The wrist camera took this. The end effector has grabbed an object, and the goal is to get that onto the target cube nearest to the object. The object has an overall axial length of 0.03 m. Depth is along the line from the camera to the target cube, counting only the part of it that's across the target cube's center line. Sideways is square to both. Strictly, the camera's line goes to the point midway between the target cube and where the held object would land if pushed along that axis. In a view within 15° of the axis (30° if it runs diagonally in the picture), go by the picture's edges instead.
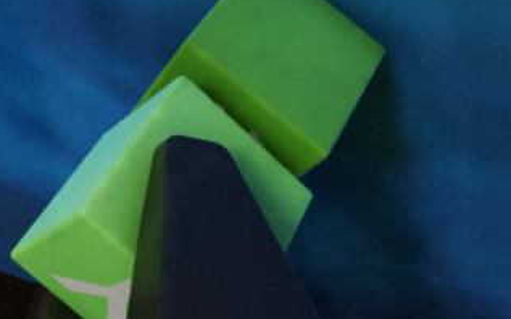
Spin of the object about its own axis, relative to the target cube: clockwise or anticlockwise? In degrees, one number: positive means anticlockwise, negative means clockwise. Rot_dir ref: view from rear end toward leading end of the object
-9

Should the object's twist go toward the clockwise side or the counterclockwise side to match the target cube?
counterclockwise

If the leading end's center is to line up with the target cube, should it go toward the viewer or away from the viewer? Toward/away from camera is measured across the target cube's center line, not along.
Toward

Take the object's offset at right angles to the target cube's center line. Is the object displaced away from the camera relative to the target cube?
Yes

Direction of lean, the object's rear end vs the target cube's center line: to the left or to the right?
Right

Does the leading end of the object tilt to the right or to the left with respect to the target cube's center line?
Left

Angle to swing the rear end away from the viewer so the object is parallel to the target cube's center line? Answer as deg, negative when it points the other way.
-1

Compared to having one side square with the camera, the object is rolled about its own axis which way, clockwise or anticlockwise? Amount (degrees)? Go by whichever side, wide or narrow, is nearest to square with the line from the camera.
Clockwise, 16 deg
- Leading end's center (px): (203, 161)
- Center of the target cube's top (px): (217, 138)
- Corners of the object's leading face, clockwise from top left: (104, 132), (184, 71), (316, 193), (219, 234)
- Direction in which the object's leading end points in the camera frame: [0.46, -0.63, 0.63]
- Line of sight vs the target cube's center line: 54 deg
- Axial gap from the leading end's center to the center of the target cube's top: 3.4 mm
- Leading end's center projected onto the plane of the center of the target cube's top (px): (212, 148)
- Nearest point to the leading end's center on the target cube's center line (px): (208, 151)
